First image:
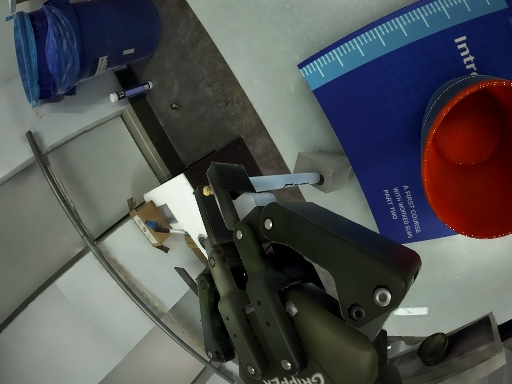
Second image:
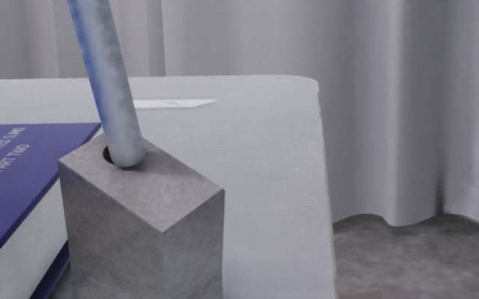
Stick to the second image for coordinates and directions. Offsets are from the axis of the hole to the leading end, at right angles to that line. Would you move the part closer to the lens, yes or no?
No
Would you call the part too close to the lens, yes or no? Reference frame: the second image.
Yes
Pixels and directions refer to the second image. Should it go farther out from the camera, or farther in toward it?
Farther out from the camera, 3.2 mm.
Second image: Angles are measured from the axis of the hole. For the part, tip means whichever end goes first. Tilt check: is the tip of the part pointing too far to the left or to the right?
right
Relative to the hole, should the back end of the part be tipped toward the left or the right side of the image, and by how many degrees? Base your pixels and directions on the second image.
Toward the right side, 8 degrees
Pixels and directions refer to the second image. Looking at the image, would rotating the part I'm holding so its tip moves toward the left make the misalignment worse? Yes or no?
No
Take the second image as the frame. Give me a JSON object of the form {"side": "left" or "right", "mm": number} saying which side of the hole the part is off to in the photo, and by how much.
{"side": "right", "mm": 2.0}
